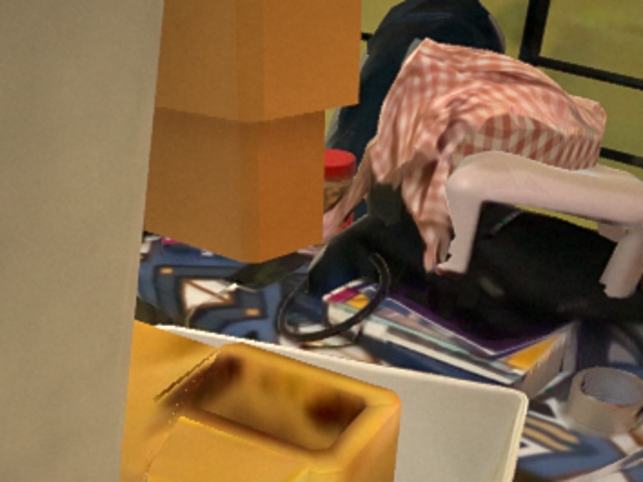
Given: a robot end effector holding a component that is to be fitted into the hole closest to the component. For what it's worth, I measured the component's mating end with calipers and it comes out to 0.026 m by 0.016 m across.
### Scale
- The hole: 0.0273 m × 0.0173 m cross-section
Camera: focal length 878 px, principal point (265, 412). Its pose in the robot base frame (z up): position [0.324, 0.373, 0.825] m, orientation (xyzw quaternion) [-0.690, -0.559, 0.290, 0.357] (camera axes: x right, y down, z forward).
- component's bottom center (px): (231, 233)
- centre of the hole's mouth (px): (277, 401)
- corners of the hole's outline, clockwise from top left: (180, 401), (237, 355), (373, 401), (323, 455)
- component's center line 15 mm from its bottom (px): (228, 131)
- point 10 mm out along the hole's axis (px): (277, 350)
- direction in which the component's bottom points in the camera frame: [0.01, 0.88, 0.47]
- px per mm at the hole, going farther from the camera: 3.4
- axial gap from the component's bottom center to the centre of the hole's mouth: 28.3 mm
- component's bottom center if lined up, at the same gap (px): (278, 244)
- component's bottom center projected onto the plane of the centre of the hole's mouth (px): (235, 388)

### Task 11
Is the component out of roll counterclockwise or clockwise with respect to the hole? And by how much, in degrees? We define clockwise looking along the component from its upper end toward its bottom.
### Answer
14° clockwise

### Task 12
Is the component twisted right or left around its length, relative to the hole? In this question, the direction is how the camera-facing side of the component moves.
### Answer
left

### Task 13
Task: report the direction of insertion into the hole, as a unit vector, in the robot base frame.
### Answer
[0.00, 0.00, -1.00]

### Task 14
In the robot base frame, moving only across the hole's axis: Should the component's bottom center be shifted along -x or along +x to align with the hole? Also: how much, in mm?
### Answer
5.2 mm +x

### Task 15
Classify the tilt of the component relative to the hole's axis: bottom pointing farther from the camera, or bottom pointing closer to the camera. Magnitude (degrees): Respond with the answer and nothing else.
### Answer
7° closer

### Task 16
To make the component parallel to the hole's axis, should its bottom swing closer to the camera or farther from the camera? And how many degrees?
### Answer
7° farther

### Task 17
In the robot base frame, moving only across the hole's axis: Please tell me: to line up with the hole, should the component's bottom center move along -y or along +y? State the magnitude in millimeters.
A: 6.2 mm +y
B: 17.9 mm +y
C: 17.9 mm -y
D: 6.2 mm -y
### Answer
A

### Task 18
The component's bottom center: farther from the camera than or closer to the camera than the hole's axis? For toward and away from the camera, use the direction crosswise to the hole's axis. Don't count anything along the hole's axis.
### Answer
farther

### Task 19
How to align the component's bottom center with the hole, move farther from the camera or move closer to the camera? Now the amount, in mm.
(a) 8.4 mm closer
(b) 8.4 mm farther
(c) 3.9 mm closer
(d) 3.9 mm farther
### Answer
c

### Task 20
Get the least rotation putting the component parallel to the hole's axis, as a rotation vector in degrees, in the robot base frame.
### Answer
[1, 7, 0]

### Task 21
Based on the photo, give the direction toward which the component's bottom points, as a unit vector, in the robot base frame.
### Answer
[0.12, -0.02, -0.99]
